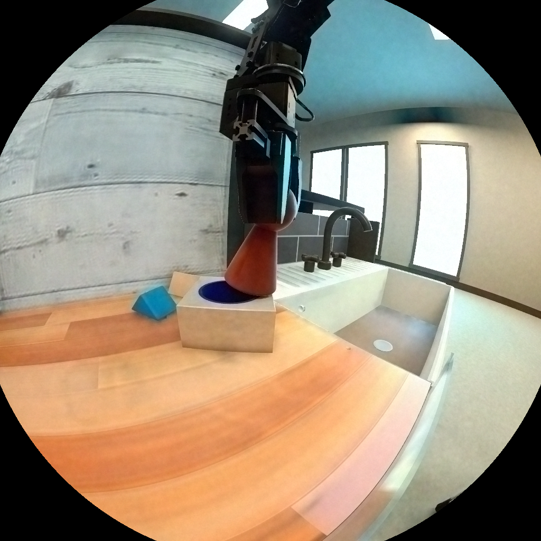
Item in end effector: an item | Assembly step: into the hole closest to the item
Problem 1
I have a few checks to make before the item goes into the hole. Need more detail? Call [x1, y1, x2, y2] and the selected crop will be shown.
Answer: [150, 160, 330, 340]
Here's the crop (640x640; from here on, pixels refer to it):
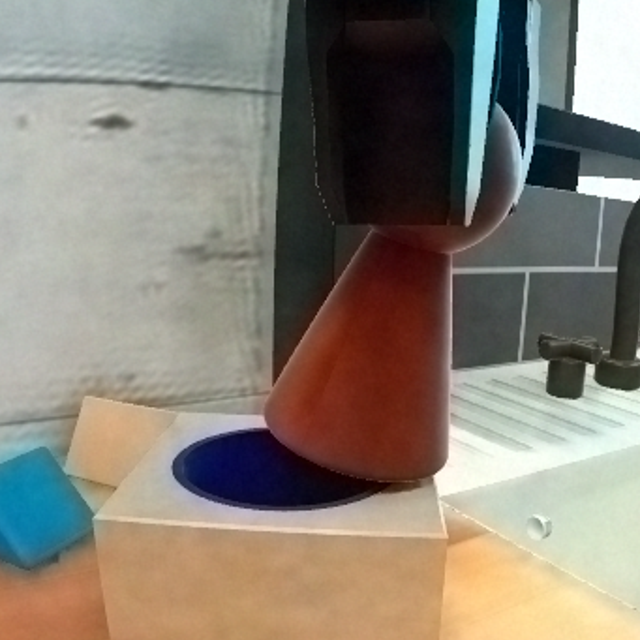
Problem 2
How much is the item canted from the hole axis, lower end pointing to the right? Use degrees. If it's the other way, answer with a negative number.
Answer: -13
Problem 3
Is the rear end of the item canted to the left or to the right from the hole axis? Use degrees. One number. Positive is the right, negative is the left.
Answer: 13
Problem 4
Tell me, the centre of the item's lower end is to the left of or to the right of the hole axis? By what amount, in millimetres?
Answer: Right, 14.2 mm
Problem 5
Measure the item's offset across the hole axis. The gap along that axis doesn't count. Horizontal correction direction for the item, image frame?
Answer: left
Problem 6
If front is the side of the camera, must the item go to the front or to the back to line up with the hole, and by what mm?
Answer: To the front, 3.1 mm.
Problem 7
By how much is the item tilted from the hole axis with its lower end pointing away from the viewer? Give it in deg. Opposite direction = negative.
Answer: 7
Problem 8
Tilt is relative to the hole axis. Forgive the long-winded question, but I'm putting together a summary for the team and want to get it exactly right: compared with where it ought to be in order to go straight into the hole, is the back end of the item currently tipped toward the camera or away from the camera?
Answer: Toward
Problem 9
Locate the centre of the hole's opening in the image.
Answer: (284, 462)
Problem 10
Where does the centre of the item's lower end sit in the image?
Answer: (355, 434)
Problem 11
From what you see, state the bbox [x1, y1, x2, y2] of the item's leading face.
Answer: [261, 392, 446, 485]
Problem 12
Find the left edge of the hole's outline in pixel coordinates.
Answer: (183, 460)
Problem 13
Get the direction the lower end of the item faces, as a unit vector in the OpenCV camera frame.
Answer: [-0.29, 0.90, 0.33]
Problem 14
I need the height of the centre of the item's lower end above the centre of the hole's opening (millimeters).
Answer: 5.3 mm
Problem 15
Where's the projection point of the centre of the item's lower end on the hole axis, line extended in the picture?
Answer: (284, 437)
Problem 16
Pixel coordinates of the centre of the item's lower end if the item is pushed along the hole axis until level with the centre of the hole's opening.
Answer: (354, 458)
